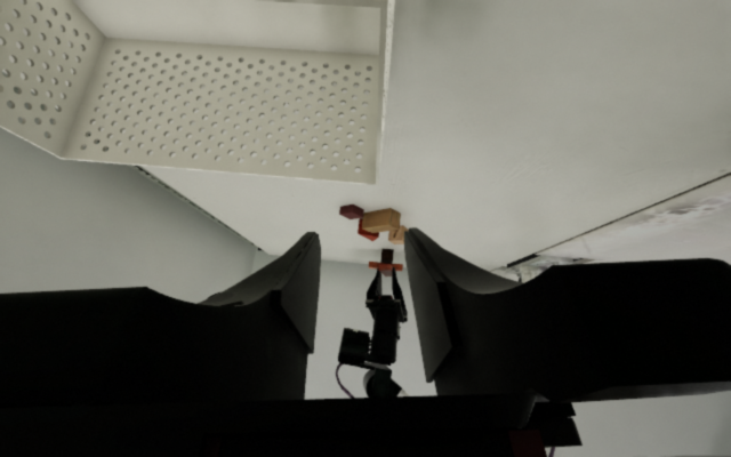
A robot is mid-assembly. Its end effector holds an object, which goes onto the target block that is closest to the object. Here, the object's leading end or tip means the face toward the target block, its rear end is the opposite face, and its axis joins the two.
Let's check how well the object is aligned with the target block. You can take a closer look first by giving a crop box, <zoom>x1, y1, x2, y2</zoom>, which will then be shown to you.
<zoom>310, 230, 430, 350</zoom>
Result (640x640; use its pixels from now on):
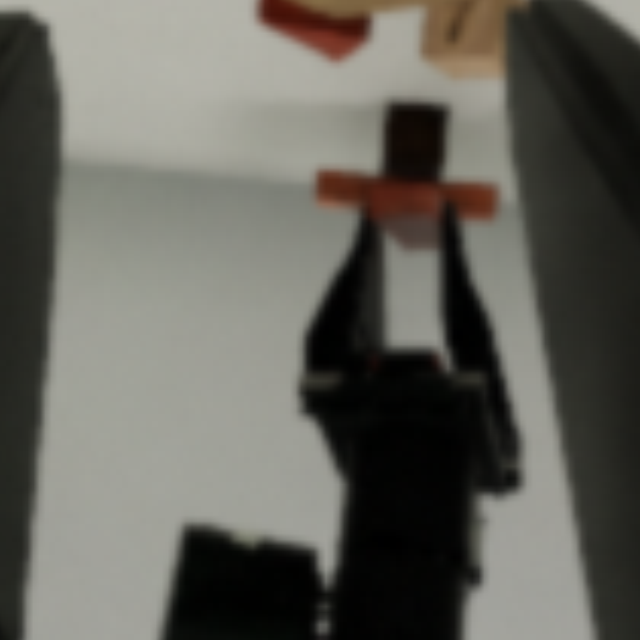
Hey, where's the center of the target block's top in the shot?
(412, 169)
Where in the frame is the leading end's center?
(417, 203)
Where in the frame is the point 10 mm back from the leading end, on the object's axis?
(417, 224)
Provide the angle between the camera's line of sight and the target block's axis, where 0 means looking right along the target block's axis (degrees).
79
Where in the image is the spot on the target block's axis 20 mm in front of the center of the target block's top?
(408, 211)
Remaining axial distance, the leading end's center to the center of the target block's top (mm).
Can't tell exactly at this size: about 0 to 33 mm. A closer look would help.
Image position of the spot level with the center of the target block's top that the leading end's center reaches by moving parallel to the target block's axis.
(419, 171)
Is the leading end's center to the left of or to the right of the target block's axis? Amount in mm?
Can't tell exactly from this view: somewhere between 1.0 mm left and 11.0 mm right. I'd look again from closer, or from another side.
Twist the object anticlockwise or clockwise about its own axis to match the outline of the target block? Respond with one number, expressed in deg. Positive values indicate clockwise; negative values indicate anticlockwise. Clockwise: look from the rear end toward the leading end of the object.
+13
